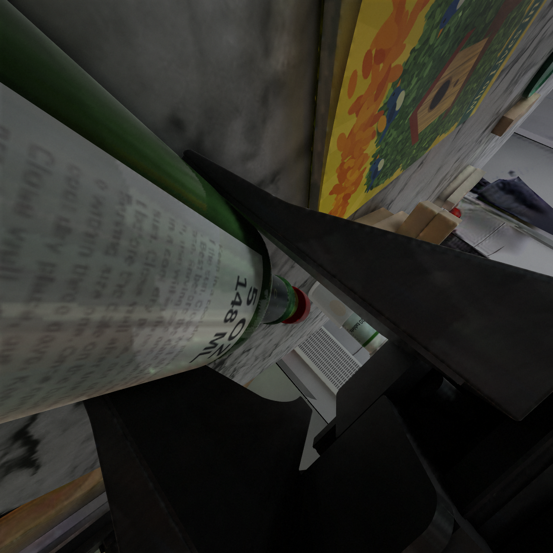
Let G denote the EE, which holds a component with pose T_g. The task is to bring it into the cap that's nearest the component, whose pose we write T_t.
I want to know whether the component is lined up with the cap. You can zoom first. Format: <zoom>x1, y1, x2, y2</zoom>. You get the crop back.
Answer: <zoom>190, 250, 330, 390</zoom>
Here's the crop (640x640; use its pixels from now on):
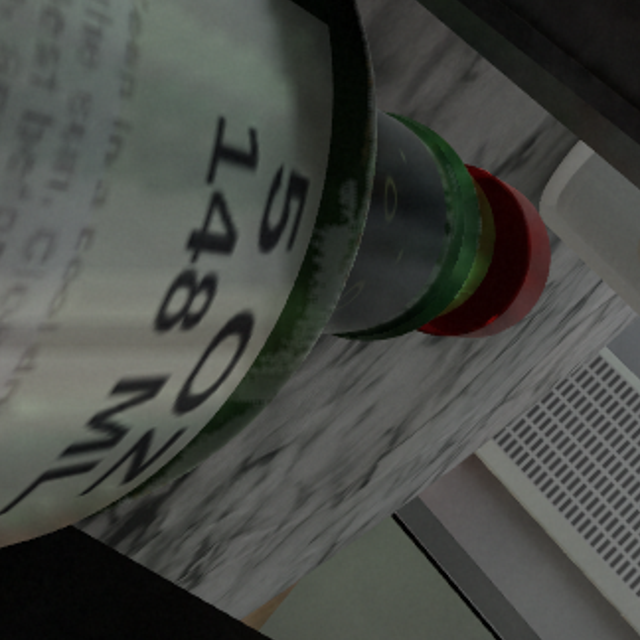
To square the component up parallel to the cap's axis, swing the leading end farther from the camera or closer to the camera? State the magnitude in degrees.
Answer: 1 degree closer
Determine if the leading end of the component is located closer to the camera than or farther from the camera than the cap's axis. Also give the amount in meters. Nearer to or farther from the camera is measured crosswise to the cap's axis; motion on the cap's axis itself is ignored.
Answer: 0.0038 m farther
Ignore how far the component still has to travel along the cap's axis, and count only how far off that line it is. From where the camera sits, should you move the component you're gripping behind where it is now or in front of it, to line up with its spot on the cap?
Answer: In front
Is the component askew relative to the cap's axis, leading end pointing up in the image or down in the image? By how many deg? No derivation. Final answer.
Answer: 1 degree up
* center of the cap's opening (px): (445, 248)
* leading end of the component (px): (413, 235)
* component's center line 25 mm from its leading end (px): (345, 219)
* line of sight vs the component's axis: 18 degrees
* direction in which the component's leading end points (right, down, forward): [0.32, 0.17, 0.93]
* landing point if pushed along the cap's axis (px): (420, 237)
